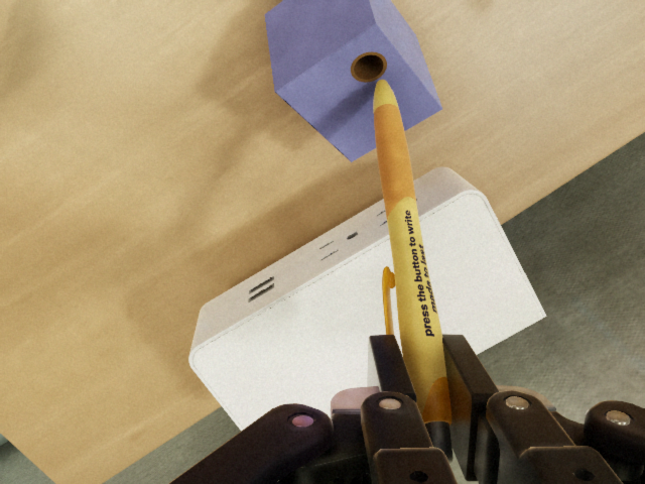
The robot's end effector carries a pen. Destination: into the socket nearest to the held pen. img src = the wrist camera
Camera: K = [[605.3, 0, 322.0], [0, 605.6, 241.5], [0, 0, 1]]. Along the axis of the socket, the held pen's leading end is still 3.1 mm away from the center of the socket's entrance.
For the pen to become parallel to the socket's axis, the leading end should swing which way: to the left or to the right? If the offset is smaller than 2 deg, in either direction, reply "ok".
Left
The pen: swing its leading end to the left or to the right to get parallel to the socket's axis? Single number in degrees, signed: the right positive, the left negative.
-5
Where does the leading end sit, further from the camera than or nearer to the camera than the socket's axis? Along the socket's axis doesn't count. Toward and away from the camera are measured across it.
Further
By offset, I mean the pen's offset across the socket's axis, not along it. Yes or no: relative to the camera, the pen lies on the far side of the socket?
Yes
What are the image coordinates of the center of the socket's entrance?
[368, 67]
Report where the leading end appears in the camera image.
[381, 83]
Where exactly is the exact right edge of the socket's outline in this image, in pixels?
[383, 62]
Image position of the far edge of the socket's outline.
[371, 78]
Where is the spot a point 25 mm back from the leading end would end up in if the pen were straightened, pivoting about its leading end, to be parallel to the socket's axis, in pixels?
[395, 130]
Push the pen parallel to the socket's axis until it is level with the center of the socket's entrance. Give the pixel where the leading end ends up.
[380, 77]
